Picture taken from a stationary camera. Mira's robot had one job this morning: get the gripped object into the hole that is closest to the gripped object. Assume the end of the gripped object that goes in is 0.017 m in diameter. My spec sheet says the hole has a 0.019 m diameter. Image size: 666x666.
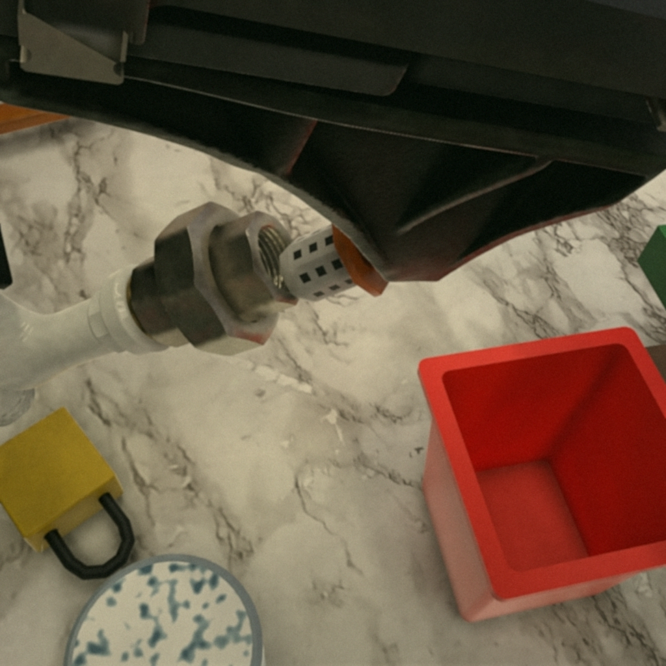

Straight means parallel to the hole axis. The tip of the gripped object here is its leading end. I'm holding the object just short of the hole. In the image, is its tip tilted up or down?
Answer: Down

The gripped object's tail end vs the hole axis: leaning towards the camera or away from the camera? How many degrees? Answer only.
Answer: 2° towards

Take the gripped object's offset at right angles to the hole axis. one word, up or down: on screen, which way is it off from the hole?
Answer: down

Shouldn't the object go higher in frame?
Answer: Yes

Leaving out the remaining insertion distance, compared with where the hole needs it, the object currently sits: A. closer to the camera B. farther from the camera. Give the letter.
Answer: B

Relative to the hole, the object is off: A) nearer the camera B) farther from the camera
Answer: B
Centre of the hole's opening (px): [279, 257]
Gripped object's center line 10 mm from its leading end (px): [324, 262]
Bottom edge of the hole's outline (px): [292, 290]
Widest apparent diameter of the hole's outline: 71 px
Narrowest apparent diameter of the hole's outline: 31 px
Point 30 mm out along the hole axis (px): [378, 219]

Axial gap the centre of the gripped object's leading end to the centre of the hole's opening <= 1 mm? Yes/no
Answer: Yes
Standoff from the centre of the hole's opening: 0.000 m
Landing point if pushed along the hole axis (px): [293, 275]
